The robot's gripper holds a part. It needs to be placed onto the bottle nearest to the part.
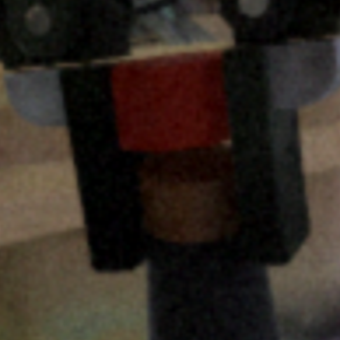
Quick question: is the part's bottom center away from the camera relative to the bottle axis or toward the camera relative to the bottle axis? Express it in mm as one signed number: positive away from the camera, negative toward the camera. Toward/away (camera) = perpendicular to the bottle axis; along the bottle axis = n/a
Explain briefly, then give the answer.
Bottom at (189, 136), bottle at (194, 162)
Gap along the axis ≈ 4.4 mm
Pushed straight on, it lands at (191, 159)
Its miss has a component of 3.4 px away from the camera
Scale that way ≈ 1.95 px/mm
Offset = 3.4 / 1.95 = 1.7 mm
=> 1.7
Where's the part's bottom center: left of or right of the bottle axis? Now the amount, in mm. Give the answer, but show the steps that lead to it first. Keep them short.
Bottom at (189, 136), bottle at (194, 162)
Gap along the axis ≈ 4.4 mm
Pushed straight on, it lands at (191, 159)
Its miss has a component of 2.5 px left
Scale that way ≈ 5.6 px/mm
Offset = 2.5 / 5.6 = 0.4 mm
=> 0.4 mm left
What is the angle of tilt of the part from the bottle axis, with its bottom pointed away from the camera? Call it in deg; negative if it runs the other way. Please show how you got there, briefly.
If it were straight, the part would be seen about 71° from end-on
It's seen about 79° from end-on
Its upper end leans 79 - 71 = 8° away from the camera, so its bottom points toward the camera
=> -8
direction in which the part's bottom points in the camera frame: [0.10, 0.96, 0.25]
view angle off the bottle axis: 69°
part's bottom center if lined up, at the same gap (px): (192, 138)
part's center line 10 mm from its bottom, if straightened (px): (182, 82)
